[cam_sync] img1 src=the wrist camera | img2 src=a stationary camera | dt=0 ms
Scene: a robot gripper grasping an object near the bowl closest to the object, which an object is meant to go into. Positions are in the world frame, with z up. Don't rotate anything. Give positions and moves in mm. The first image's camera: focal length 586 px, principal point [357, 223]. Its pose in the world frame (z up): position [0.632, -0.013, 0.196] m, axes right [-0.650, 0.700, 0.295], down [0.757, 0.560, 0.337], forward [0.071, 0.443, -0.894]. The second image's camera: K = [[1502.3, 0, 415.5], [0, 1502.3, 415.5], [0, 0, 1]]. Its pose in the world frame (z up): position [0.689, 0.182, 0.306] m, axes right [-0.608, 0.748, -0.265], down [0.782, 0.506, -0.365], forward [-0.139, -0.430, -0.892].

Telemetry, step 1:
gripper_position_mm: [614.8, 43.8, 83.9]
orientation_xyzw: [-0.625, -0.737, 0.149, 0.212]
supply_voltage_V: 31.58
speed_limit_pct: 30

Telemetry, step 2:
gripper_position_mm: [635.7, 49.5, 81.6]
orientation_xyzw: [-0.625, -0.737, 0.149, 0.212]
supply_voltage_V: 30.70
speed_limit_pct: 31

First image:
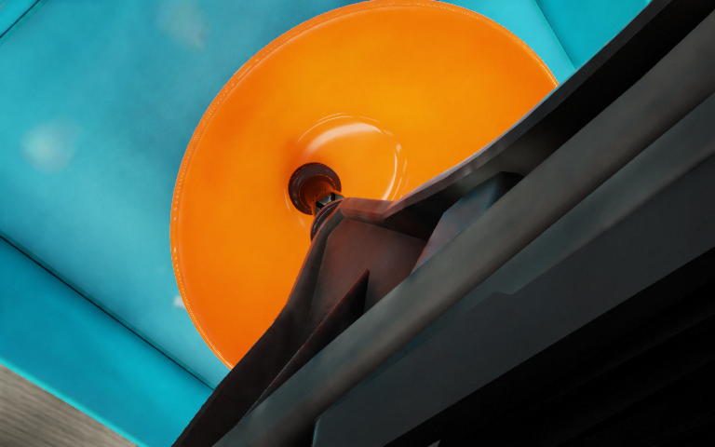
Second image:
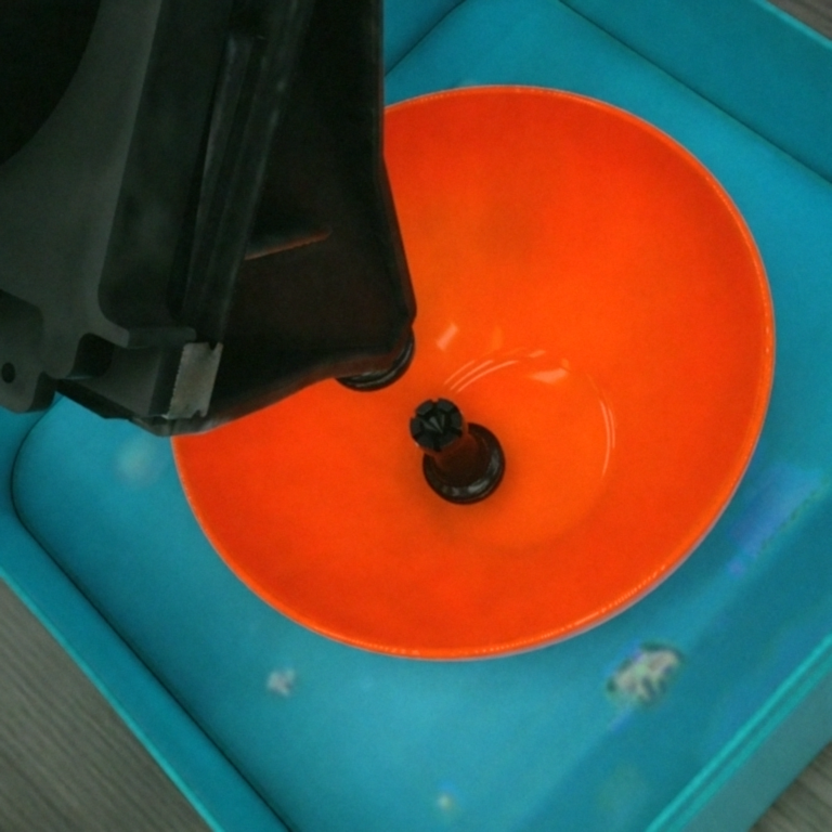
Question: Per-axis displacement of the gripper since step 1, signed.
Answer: [20.9, 5.7, -2.3]

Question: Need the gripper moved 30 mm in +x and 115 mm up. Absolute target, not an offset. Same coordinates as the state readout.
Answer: [665.7, 49.5, 196.6]
